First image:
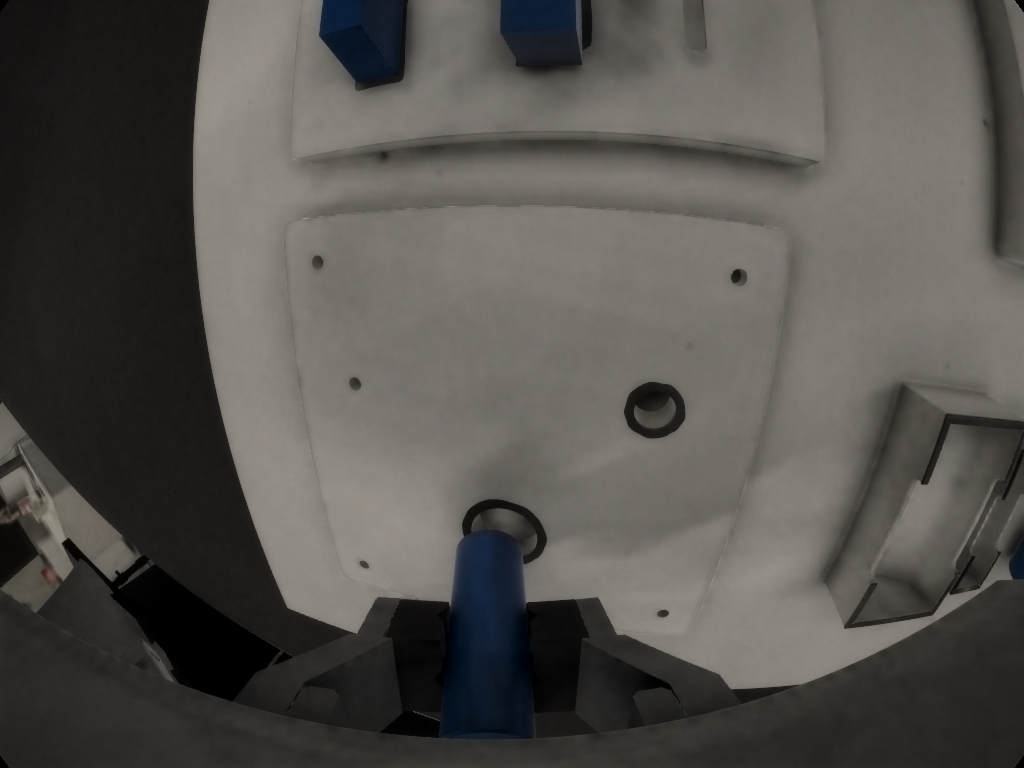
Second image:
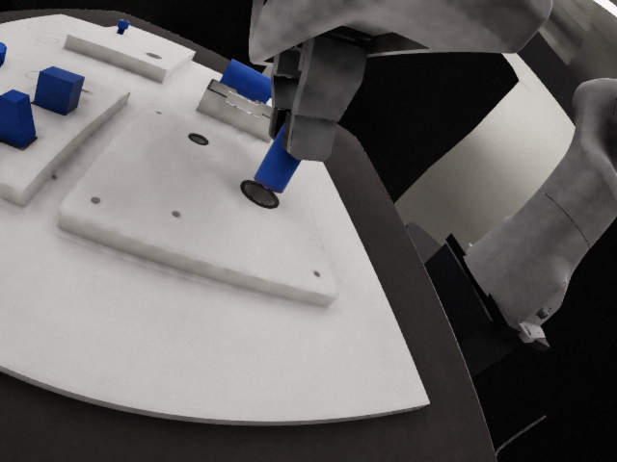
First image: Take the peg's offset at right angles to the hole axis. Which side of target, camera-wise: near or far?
Far.
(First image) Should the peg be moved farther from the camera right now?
No
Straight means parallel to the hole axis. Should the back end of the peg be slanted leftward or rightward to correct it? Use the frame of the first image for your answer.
It should be slanted leftward.
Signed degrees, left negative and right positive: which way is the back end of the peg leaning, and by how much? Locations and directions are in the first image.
+14°
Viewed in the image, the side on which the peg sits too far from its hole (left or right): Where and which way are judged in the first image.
Left
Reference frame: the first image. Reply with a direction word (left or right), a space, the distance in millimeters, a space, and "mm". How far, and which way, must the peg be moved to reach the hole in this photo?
right 2 mm
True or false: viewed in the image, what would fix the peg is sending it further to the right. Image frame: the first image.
True
